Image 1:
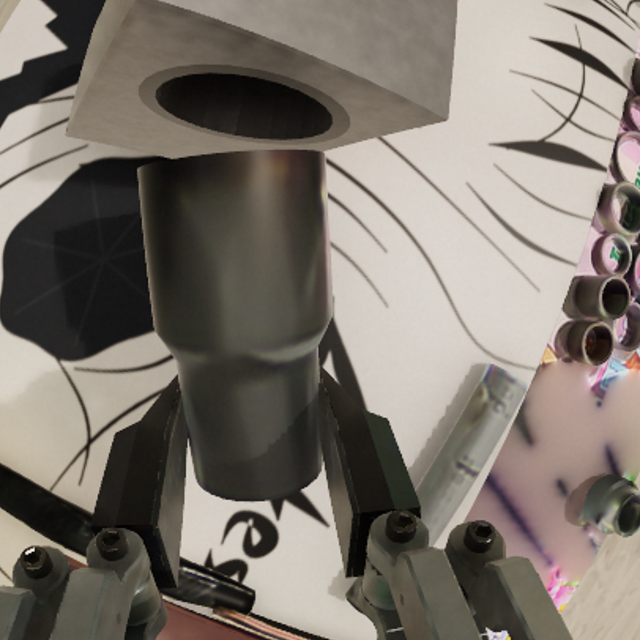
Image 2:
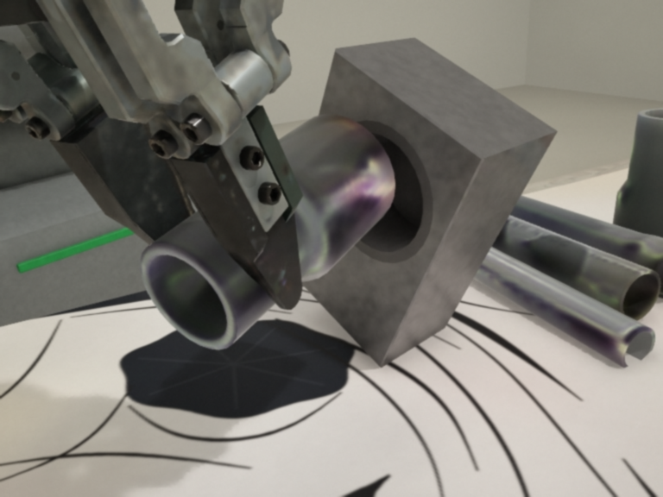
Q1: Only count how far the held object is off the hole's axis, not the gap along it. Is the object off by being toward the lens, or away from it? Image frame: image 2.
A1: Toward the lens, 5.0 mm.
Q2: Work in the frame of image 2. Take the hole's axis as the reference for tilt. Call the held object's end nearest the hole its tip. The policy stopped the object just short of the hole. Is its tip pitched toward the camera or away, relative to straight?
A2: Its tip is pitched away from the camera.
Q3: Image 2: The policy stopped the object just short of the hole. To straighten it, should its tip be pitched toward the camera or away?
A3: Its tip should be pitched toward the camera.
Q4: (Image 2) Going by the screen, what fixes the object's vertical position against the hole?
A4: Bring it lower
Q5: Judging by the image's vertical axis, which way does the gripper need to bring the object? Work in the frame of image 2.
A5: Down
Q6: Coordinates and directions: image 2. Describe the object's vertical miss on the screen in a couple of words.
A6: Too far up
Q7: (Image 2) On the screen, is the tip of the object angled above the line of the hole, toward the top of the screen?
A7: Yes
